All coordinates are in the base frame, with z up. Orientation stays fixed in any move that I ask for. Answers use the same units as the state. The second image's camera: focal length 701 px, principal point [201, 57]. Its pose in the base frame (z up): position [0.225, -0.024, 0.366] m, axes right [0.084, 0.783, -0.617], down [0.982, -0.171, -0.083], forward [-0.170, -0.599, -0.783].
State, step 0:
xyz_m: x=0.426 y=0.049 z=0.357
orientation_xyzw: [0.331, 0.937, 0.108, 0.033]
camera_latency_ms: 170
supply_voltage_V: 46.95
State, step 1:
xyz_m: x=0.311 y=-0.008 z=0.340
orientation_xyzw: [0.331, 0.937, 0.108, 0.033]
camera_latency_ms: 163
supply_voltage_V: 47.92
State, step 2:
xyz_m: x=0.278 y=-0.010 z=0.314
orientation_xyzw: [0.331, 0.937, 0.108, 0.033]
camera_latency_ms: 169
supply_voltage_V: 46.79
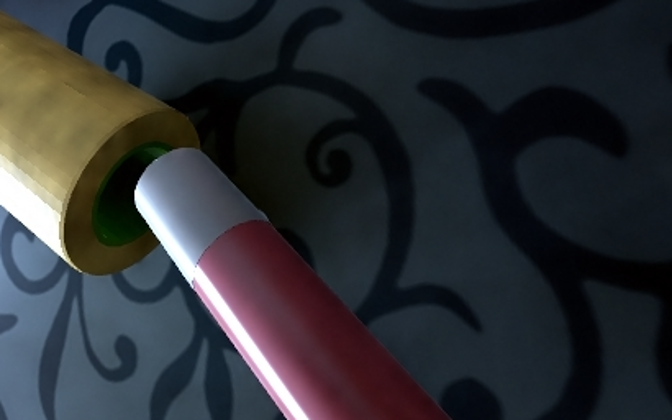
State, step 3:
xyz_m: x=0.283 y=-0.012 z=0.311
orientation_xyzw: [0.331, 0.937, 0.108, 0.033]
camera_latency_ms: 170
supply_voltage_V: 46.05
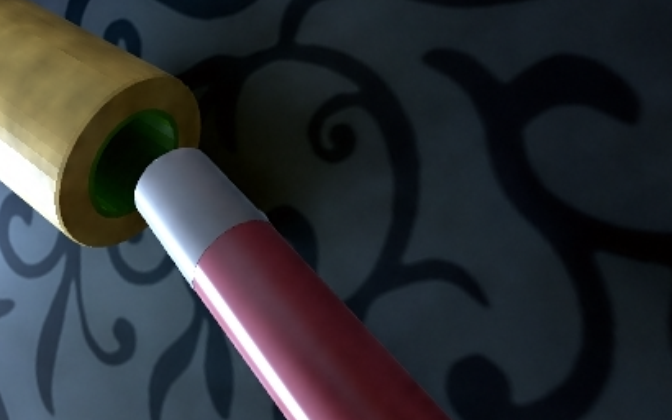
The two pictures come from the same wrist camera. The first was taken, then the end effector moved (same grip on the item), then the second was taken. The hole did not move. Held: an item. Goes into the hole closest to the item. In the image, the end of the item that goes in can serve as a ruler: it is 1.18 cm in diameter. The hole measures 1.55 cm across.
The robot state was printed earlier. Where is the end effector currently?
x=0.283 y=-0.012 z=0.311
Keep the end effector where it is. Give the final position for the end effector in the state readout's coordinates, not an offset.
x=0.283 y=-0.012 z=0.311
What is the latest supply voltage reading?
46.05 V
